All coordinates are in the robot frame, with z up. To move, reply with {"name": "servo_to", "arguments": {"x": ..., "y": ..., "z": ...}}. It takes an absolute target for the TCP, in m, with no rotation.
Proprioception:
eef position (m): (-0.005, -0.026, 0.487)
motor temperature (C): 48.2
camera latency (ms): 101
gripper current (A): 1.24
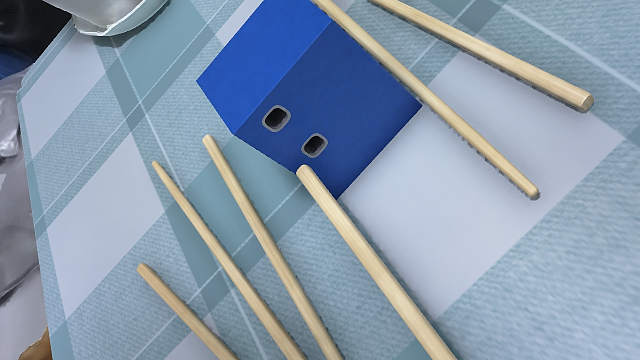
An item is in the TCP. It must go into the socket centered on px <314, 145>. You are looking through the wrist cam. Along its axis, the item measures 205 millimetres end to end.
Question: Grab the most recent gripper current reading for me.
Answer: 1.24 A
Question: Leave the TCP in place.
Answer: {"name": "servo_to", "arguments": {"x": -0.005, "y": -0.026, "z": 0.487}}
